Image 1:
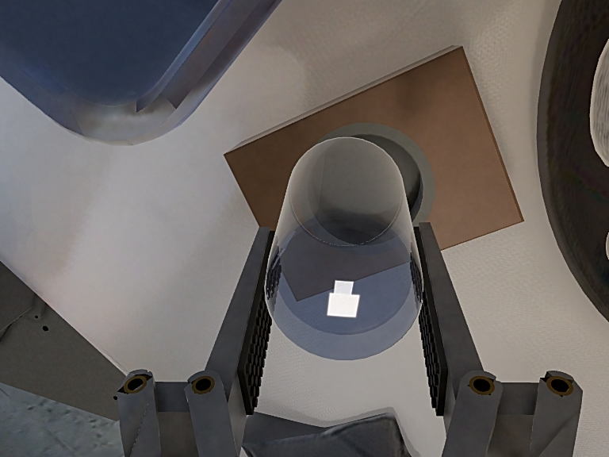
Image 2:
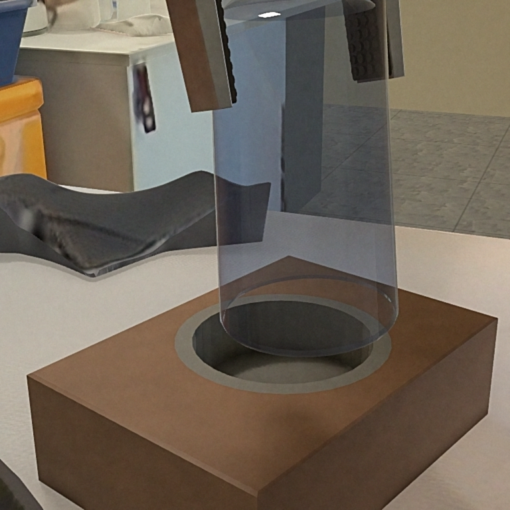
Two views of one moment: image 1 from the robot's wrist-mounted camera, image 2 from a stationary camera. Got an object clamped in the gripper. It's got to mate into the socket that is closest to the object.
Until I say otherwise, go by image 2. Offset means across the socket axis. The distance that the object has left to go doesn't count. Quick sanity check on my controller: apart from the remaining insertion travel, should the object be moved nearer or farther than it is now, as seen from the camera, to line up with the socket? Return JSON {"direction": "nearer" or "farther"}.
{"direction": "nearer"}

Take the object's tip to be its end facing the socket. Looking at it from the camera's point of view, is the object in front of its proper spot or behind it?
behind

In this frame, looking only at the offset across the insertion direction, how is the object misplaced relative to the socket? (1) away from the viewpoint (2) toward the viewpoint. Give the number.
1

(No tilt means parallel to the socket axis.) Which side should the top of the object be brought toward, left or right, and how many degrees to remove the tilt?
Right, 3°

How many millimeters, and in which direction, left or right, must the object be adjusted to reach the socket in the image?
9.1 mm, left

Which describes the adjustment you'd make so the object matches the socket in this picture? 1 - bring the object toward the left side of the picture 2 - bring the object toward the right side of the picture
1
